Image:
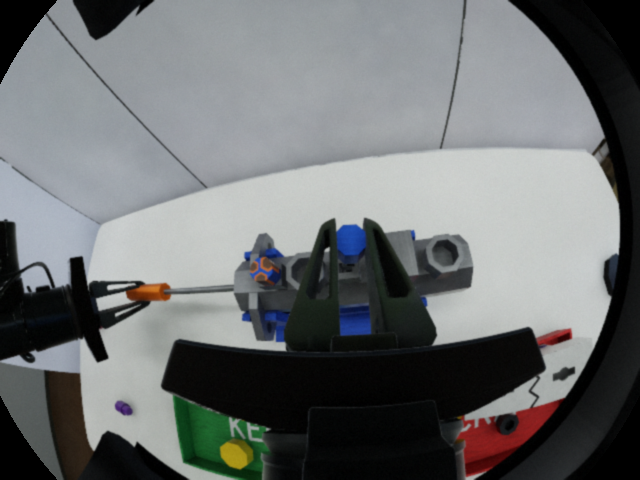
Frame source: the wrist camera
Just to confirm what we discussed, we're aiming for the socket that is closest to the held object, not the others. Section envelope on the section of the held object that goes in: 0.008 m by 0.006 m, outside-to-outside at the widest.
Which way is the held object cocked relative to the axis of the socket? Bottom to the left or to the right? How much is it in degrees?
6.5° left
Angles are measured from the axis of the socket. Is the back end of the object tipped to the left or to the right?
right
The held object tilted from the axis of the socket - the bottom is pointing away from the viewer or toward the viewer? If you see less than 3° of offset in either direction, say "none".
away
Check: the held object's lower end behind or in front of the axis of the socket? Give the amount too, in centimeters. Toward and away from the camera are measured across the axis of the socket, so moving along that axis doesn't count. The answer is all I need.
0.2 cm behind
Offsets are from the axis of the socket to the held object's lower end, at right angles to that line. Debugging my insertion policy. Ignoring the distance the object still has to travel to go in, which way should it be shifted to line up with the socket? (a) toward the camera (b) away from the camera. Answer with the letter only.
a
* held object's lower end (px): [348, 262]
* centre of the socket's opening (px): [345, 267]
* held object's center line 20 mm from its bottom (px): [349, 253]
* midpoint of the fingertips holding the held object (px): [349, 227]
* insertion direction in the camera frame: [0.21, 0.37, 0.90]
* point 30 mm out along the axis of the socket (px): [338, 252]
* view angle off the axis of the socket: 16.8°
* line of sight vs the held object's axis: 15.2°
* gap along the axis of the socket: 0.3 cm
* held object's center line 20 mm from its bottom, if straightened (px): [344, 252]
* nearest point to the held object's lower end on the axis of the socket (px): [344, 266]
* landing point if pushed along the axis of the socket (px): [348, 263]
